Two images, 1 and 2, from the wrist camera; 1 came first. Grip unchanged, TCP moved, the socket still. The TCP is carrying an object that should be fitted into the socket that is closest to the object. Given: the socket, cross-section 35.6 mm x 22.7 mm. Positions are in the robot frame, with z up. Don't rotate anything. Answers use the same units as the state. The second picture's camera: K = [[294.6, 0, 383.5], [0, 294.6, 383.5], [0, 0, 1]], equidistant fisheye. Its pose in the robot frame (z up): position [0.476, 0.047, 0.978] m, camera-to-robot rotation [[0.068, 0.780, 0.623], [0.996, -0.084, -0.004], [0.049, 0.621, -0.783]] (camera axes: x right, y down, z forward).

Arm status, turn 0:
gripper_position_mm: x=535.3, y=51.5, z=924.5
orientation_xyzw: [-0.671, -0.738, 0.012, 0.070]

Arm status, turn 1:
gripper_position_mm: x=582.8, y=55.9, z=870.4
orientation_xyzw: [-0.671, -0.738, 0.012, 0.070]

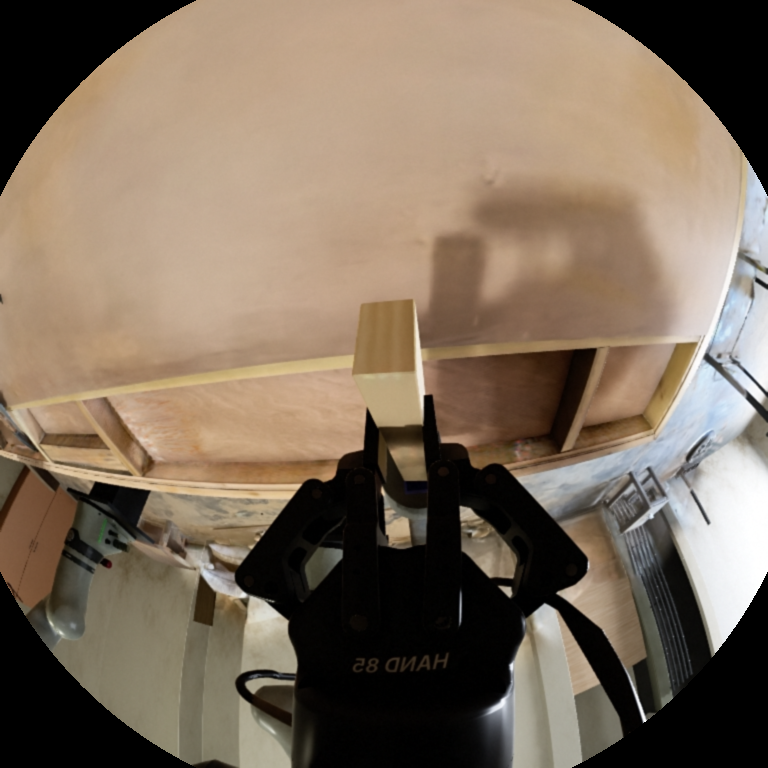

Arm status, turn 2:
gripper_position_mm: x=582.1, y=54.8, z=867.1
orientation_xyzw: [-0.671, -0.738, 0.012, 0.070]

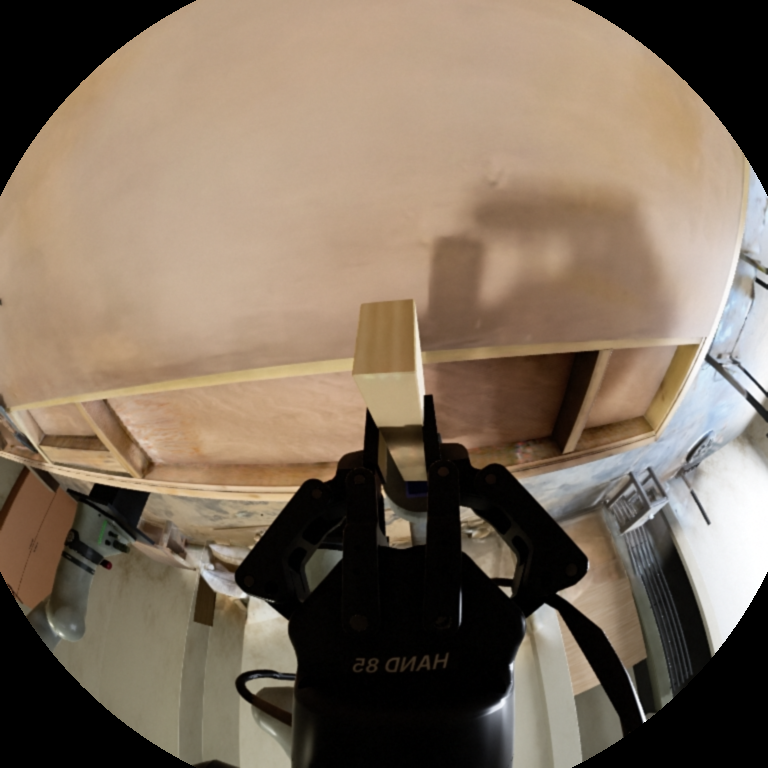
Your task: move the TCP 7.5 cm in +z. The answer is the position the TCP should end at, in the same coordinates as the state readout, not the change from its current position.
x=582.1, y=54.8, z=942.1
